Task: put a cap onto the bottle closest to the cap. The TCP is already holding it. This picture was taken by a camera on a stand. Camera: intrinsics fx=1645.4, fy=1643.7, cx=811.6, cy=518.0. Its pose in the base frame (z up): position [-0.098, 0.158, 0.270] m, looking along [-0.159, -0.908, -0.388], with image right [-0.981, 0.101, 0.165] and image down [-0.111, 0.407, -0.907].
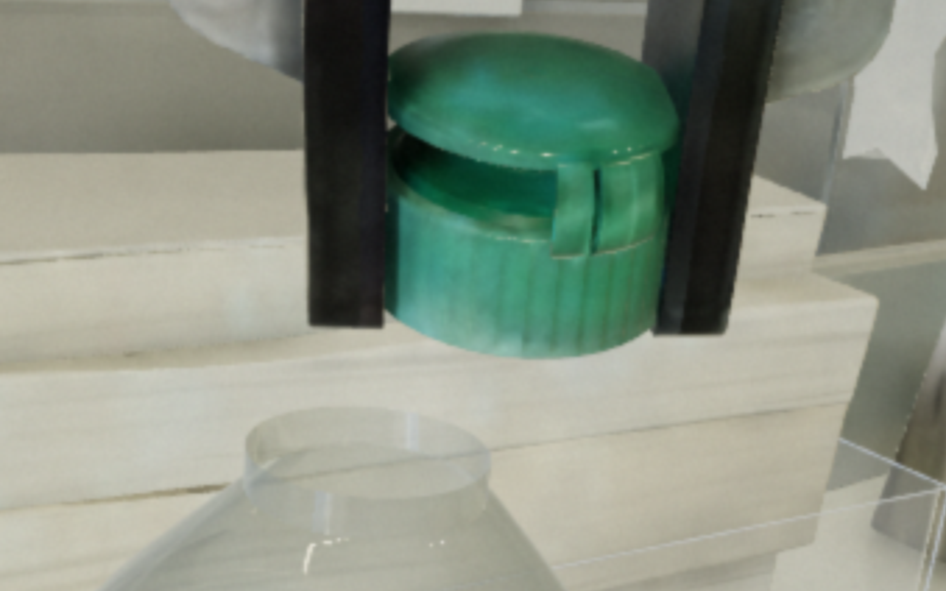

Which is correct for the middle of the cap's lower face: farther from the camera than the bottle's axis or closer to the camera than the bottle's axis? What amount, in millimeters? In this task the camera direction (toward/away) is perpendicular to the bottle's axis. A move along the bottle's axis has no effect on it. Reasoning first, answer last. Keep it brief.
Lower end at (518, 281), bottle at (368, 489)
Gap along the axis ≈ 20.2 mm
Pushed straight on, it lands at (500, 466)
Its miss has a component of 34.3 px farther from the camera
Scale that way ≈ 3.86 px/mm
Offset = 34.3 / 3.86 = 8.9 mm
Answer: farther, 8.9 mm

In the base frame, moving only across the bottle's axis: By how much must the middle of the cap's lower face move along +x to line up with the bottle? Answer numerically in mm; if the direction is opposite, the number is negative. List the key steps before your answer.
Move right ≈ -12.8 mm, along [-1.00, -0.07, 0.00]
Move farther from the camera ≈ -8.9 mm, along [0.07, -1.00, 0.00]
x: -12.8 × -1.0 + -8.9 × 0.07 = 12.2 mm
Answer: +12.2

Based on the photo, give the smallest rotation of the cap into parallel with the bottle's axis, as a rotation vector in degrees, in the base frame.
[13, -1, 0]

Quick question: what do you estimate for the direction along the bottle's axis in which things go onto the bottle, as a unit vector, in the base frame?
[0.00, 0.00, -1.00]

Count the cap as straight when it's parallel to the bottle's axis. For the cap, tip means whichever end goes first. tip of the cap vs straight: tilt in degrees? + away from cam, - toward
+13°

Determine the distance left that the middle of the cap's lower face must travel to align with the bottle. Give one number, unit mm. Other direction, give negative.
+12.8

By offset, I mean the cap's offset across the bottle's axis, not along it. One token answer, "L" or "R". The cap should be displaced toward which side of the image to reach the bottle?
L

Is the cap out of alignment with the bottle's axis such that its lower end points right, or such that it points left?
right

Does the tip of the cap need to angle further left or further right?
Further left

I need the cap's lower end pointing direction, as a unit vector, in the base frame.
[-0.01, -0.23, -0.97]

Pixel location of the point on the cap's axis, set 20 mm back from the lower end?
(533, 93)

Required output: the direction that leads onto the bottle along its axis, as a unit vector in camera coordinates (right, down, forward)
[-0.17, 0.91, 0.39]

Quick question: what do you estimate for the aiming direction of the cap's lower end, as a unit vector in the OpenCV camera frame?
[-0.17, 0.79, 0.58]

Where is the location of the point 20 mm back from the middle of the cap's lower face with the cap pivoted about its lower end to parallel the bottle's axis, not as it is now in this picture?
(538, 80)
